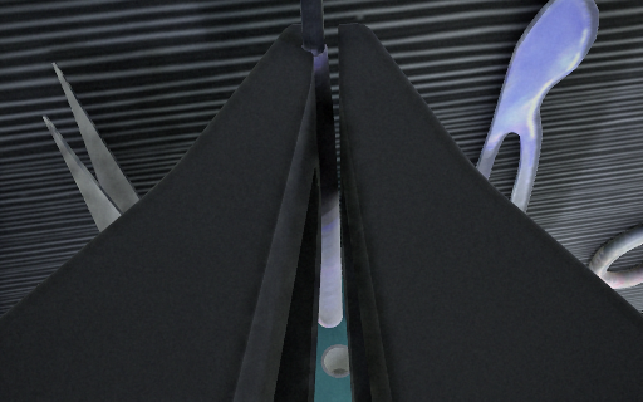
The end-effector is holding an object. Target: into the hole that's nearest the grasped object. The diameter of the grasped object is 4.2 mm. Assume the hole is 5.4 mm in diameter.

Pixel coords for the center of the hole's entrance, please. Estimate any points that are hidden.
(338, 360)
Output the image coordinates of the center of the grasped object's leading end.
(329, 317)
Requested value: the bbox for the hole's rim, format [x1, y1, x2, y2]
[324, 347, 352, 374]
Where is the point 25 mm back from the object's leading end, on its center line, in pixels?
(324, 229)
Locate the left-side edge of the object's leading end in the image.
(316, 317)
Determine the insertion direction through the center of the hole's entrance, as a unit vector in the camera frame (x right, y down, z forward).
[0.04, 0.61, 0.79]
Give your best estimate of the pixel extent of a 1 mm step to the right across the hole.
5.3
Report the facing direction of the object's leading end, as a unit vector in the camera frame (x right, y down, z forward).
[0.04, 0.60, 0.80]
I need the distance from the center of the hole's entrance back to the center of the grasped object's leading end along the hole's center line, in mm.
22
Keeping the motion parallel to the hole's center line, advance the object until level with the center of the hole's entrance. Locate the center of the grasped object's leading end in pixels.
(333, 371)
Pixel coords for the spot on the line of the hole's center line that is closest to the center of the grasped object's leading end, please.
(335, 305)
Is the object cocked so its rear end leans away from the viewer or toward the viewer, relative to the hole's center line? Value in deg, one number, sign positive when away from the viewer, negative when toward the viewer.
-0.6
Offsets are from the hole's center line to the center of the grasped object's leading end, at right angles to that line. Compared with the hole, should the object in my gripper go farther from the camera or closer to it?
It should go farther from the camera.
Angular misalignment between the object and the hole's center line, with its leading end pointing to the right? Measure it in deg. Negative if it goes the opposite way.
-0.3
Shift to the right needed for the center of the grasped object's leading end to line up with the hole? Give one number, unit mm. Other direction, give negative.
1
